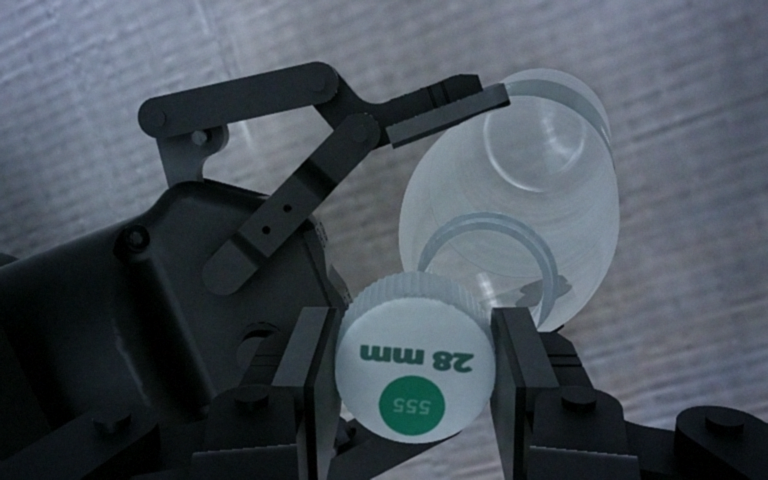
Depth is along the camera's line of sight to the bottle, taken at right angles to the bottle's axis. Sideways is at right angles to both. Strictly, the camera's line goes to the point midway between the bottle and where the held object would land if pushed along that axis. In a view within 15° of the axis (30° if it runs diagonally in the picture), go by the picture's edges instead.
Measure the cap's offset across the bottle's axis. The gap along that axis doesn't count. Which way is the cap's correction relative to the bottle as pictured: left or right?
Right
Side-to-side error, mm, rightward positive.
-8.1 mm
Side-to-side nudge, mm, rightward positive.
8.1 mm
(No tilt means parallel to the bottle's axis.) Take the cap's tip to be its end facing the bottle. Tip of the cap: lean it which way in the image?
Right
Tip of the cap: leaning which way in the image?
Left
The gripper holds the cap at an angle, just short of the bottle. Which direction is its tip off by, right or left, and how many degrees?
Left, 11 degrees
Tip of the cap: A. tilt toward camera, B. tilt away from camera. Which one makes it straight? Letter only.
A
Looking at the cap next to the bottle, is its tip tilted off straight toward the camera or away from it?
Its tip is tilted off away from the camera.
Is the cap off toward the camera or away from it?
away
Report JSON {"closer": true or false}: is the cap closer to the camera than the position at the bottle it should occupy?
{"closer": false}
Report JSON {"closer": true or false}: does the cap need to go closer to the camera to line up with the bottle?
{"closer": true}
